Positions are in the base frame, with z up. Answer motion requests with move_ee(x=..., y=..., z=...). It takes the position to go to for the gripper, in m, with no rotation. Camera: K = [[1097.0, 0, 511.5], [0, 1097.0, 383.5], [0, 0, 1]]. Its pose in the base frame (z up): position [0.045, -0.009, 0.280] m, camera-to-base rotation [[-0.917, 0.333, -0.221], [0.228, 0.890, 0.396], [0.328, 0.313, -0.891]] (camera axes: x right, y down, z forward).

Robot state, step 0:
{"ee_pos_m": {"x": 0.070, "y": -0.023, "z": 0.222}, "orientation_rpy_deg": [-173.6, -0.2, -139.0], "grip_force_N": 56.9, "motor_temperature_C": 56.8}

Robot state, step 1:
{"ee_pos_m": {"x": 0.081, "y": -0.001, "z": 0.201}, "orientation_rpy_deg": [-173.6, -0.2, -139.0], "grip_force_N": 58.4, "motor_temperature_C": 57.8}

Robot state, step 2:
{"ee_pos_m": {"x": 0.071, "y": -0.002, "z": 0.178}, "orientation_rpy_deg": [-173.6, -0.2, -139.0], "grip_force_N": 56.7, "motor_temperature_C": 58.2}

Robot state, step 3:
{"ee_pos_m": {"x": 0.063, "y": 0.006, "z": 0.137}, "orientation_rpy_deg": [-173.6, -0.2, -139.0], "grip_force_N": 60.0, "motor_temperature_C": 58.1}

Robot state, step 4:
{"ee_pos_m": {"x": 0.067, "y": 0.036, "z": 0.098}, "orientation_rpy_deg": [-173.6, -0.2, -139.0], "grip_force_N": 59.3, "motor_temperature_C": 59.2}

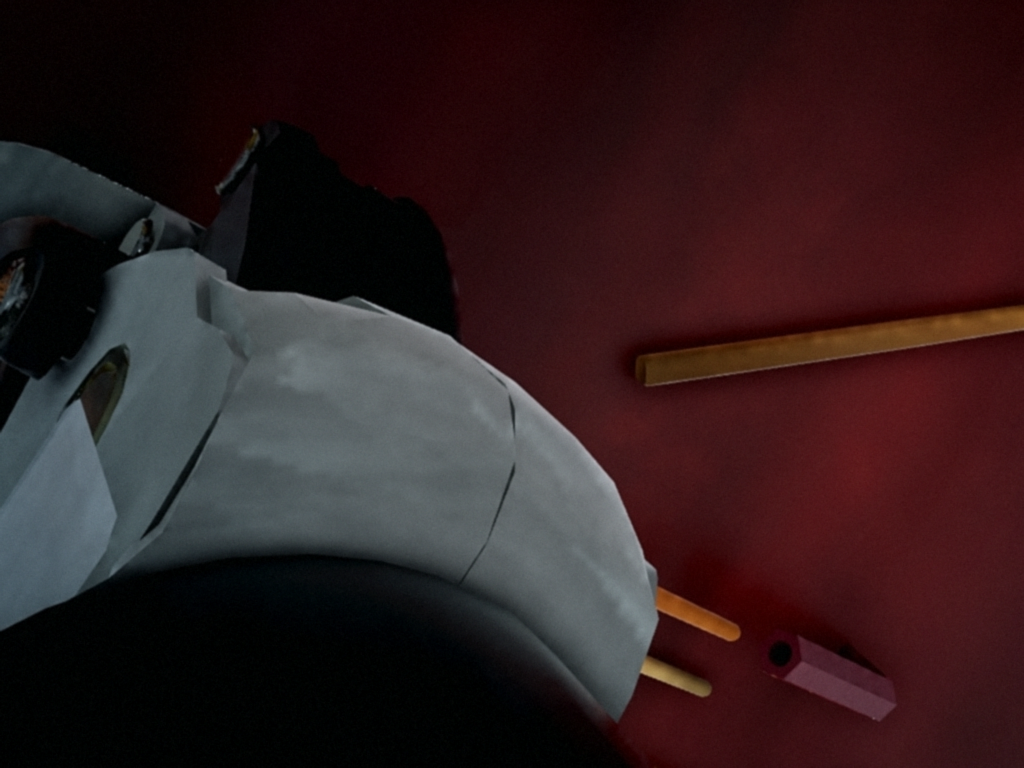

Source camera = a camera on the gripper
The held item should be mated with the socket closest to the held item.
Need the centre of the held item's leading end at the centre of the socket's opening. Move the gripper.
move_ee(x=0.058, y=0.043, z=0.102)
